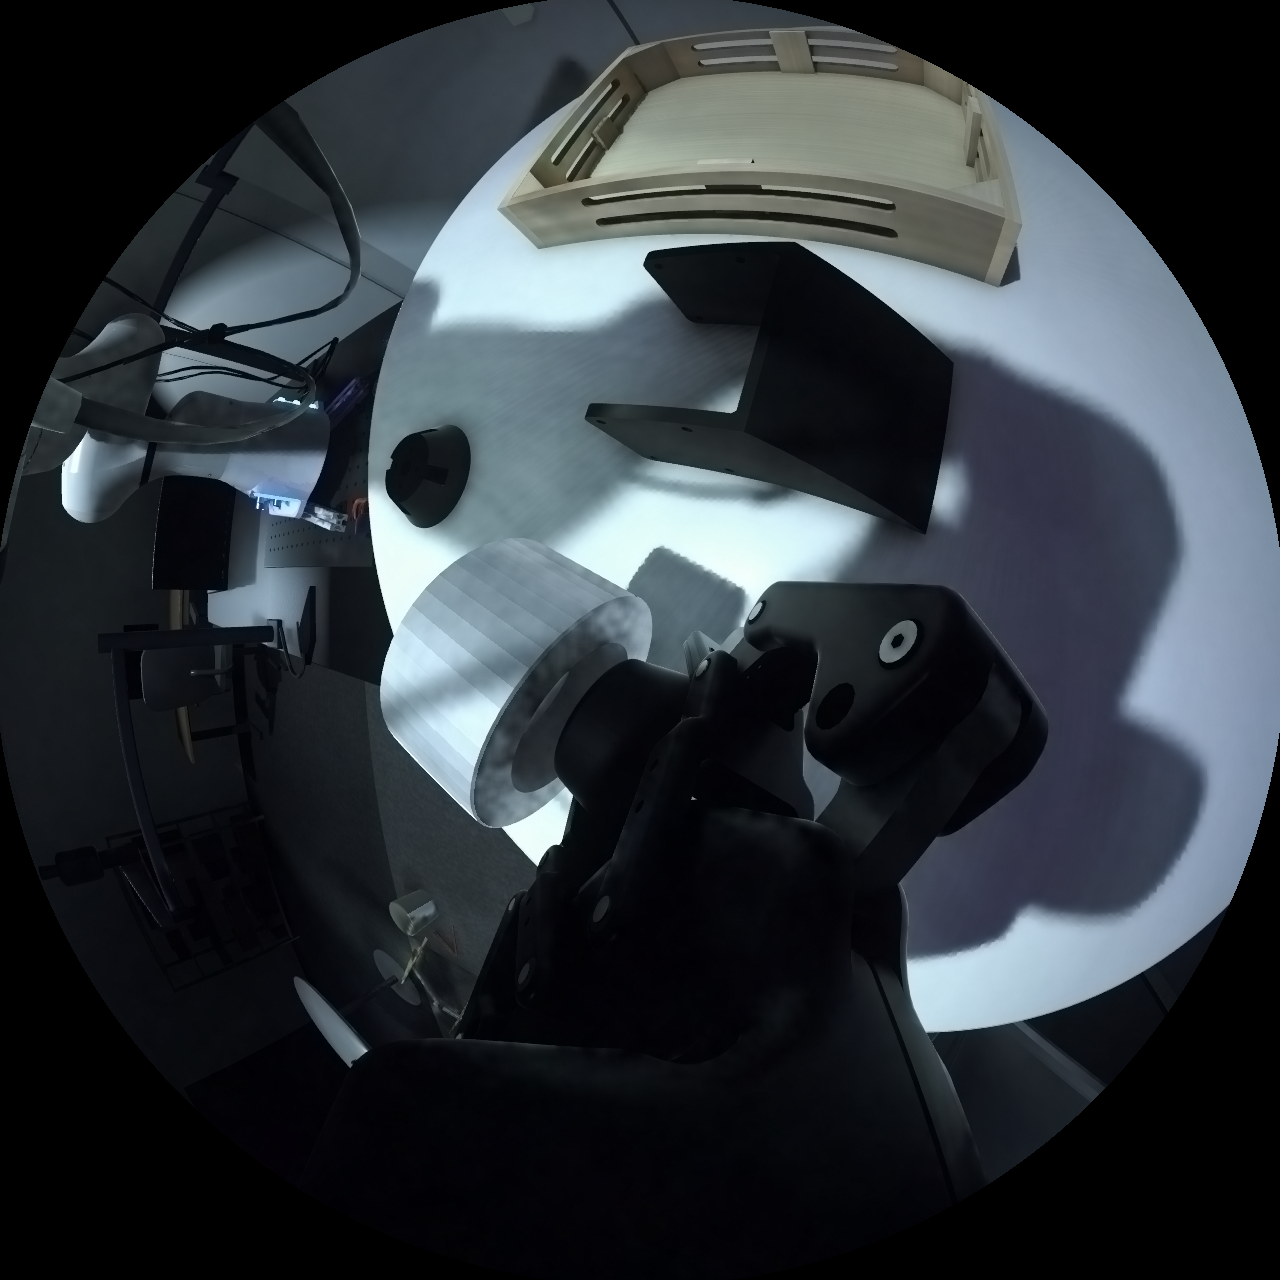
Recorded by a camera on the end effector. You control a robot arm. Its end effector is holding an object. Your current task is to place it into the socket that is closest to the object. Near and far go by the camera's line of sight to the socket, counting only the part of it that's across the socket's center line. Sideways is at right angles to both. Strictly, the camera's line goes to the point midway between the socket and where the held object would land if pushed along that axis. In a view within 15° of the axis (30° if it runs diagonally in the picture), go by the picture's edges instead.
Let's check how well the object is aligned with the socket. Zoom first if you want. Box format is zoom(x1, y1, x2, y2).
zoom(440, 580, 700, 840)
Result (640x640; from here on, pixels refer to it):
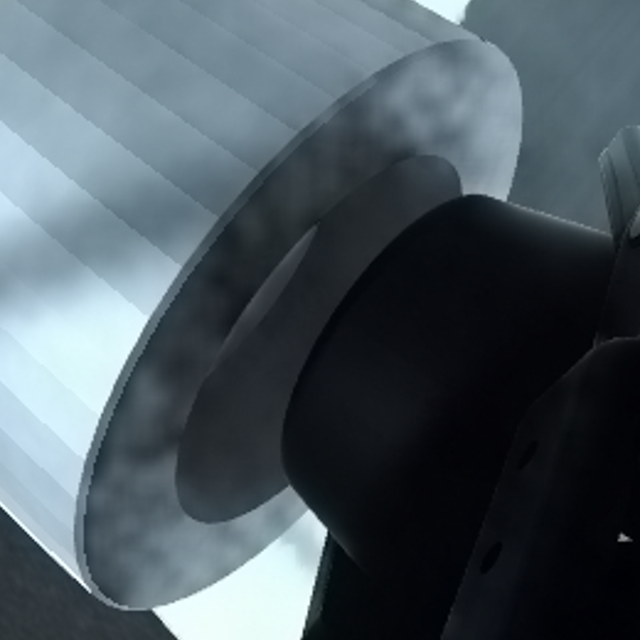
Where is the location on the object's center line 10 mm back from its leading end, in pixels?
[452, 383]
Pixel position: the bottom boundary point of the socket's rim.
[206, 523]
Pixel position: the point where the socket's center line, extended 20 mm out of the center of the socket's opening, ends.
[454, 434]
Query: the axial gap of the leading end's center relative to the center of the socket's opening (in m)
0.0047
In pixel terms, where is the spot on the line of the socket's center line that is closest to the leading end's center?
[358, 367]
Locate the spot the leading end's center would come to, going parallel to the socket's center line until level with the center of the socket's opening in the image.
[366, 325]
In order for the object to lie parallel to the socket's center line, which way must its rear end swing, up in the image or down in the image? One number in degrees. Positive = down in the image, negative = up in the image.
0.8
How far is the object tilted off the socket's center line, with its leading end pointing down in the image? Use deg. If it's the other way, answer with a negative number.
0.8
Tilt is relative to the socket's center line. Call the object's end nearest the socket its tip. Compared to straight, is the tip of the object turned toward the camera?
No
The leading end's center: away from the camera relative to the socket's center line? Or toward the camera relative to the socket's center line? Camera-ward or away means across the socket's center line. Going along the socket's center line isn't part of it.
away
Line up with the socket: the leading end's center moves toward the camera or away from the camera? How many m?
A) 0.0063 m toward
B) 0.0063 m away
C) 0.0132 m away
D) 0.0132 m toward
A
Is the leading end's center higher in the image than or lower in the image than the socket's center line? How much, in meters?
0.0052 m higher
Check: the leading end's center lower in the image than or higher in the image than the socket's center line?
higher
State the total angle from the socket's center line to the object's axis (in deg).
3.1
